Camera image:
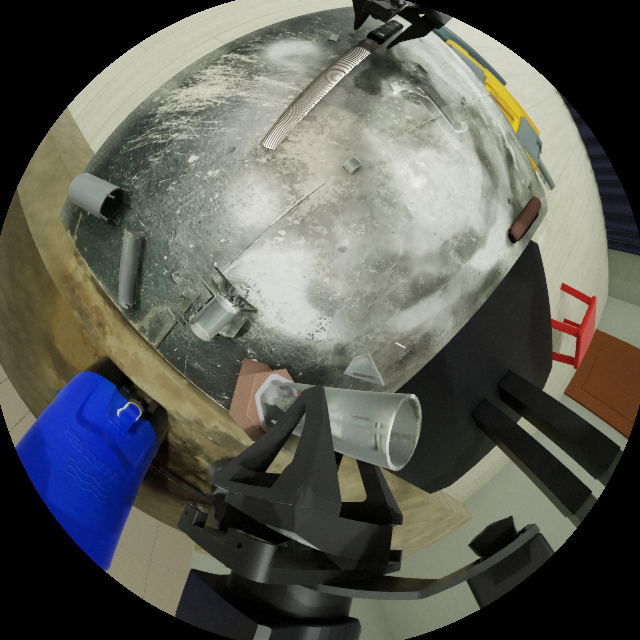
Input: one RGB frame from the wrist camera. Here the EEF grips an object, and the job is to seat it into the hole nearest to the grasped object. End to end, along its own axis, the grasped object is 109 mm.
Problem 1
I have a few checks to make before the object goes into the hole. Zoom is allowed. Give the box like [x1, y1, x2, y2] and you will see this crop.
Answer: [240, 250, 510, 520]
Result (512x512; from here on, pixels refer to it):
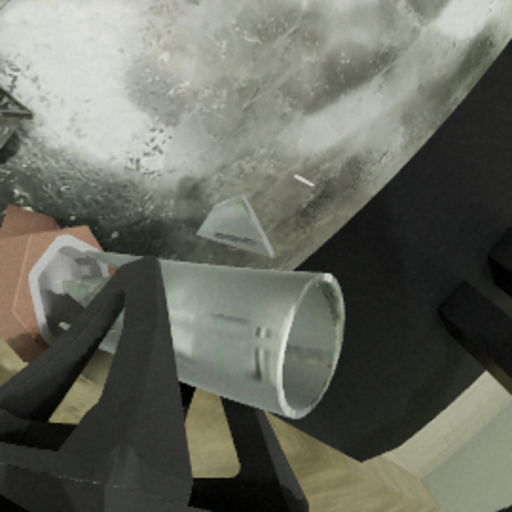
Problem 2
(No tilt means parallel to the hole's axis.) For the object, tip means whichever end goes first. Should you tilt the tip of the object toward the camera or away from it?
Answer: toward
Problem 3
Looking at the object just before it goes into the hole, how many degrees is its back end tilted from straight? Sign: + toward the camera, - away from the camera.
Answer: +13°
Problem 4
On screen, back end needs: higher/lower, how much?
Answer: Higher, 11°
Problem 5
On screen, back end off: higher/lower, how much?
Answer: Lower, 11°
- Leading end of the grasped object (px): (87, 293)
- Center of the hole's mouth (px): (74, 293)
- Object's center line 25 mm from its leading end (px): (120, 303)
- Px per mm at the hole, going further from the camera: 1.7
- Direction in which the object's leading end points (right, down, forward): [-0.63, 0.14, 0.76]
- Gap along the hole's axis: 8.1 mm
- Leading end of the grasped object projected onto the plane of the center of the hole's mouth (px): (74, 294)
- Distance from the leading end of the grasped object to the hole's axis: 0.3 mm
